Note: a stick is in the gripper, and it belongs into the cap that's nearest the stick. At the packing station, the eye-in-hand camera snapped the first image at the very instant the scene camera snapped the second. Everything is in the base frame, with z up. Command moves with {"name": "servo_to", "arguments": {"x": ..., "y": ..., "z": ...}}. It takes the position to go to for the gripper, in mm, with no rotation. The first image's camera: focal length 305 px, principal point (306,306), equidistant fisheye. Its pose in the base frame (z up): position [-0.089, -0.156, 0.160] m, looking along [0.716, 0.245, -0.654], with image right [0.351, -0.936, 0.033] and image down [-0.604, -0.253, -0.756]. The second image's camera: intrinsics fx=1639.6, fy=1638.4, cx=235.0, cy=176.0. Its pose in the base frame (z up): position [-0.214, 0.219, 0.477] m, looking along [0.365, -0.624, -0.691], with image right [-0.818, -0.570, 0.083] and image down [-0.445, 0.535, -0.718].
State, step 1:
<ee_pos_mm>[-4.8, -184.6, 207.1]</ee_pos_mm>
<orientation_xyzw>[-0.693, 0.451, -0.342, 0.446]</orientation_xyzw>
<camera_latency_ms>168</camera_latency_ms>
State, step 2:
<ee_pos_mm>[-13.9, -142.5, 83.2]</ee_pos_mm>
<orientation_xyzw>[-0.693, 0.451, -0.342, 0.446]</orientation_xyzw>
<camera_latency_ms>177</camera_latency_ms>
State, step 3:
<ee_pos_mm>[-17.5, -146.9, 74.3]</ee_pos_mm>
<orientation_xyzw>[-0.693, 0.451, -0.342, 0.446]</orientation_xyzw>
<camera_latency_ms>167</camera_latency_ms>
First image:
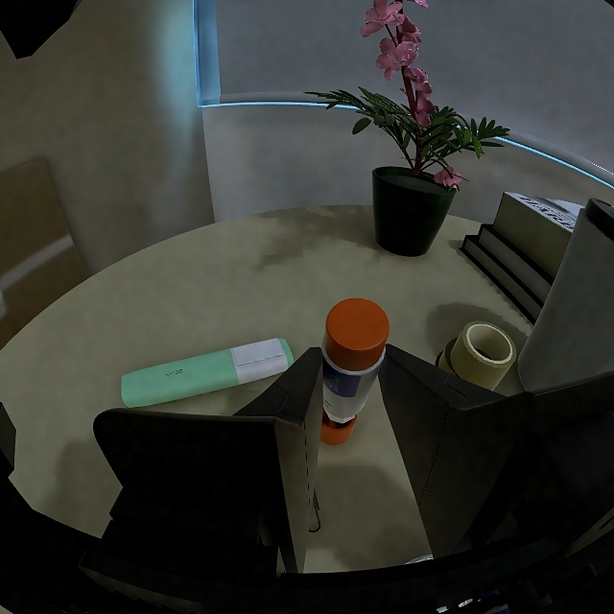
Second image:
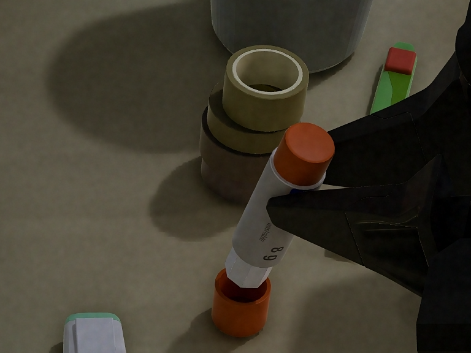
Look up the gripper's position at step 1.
[-4.8, -184.6, 207.1]

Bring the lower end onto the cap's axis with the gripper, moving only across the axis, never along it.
{"name": "servo_to", "arguments": {"x": -17.9, "y": -145.4, "z": 74.3}}

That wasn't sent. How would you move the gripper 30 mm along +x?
{"name": "servo_to", "arguments": {"x": 12.5, "y": -146.9, "z": 74.3}}
